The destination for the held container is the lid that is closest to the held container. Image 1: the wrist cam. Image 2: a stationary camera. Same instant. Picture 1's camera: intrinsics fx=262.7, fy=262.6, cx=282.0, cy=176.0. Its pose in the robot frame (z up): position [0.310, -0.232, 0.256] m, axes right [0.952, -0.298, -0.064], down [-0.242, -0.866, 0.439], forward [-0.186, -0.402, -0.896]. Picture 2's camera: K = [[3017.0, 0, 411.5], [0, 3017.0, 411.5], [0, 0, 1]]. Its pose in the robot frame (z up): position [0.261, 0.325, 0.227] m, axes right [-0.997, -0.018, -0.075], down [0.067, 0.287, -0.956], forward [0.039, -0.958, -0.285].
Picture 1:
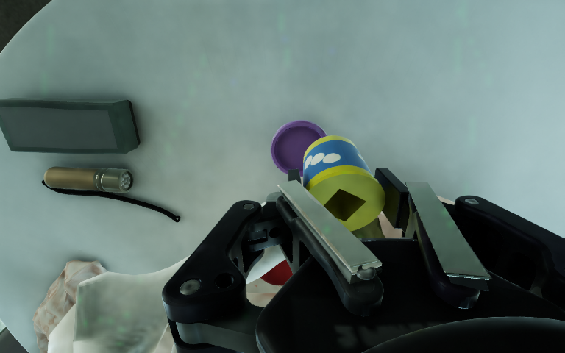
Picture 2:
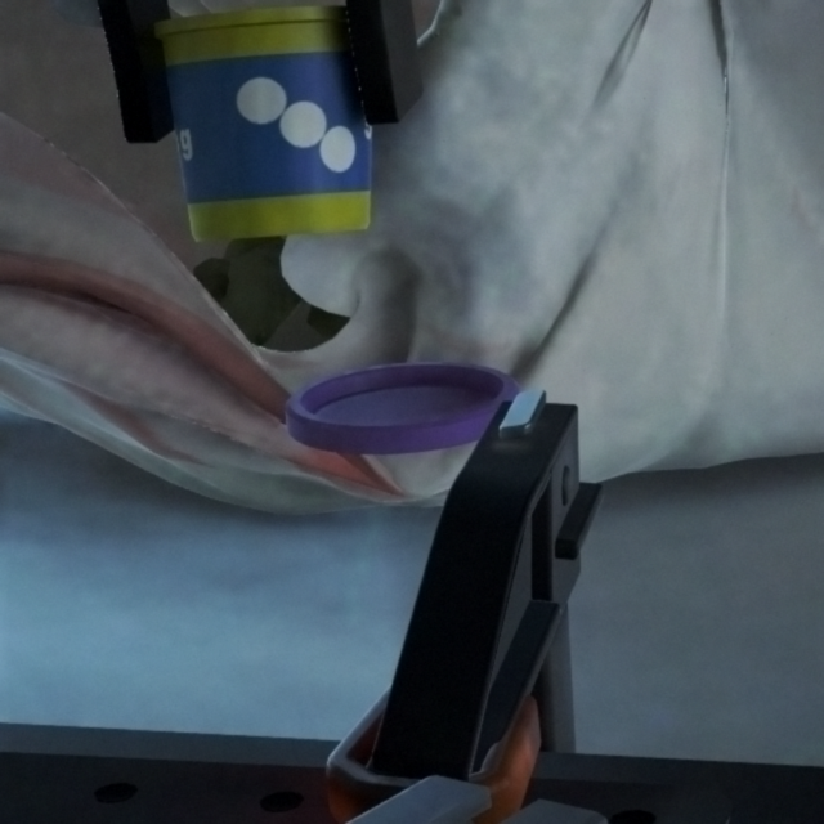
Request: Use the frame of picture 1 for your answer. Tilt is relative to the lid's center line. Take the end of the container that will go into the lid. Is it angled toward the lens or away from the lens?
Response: Toward the lens

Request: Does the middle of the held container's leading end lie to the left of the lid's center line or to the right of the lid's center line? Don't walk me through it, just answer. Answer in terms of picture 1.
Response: right

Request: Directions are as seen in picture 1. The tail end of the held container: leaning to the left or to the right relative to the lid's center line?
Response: right

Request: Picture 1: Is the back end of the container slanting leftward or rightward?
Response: It slants rightward.

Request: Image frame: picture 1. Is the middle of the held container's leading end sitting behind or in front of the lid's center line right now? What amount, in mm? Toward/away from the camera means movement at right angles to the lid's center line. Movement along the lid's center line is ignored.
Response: 5.7 mm in front

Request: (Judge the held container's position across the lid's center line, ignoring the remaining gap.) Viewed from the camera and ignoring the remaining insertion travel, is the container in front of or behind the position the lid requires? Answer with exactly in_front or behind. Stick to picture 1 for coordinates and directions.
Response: in_front

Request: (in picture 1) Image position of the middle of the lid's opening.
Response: [300, 150]

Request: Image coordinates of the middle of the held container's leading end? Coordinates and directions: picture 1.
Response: [330, 157]

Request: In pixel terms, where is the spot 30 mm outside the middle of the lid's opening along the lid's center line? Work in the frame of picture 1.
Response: [299, 164]

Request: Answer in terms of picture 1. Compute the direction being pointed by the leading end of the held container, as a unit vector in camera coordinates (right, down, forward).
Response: [-0.01, -0.62, 0.78]

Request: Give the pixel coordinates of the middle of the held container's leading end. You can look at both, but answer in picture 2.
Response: [281, 235]

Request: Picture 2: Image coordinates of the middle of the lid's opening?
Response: [401, 392]

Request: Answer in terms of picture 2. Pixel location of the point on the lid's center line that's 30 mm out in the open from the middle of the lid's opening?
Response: [391, 259]

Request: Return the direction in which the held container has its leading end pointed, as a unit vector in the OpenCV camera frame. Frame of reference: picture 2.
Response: [0.07, 1.00, 0.06]

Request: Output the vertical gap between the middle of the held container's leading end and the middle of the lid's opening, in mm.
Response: 37.6

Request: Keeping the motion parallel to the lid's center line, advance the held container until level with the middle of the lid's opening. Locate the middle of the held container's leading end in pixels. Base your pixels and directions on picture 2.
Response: [296, 403]

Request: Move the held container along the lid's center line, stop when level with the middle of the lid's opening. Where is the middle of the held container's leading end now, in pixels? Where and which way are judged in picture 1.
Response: [325, 141]

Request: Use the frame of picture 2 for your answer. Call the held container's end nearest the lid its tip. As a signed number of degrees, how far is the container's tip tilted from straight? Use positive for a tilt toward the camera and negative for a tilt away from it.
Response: +12.9°

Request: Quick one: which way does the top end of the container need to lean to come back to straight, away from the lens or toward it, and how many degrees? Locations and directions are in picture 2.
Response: Toward the lens, 12.9°
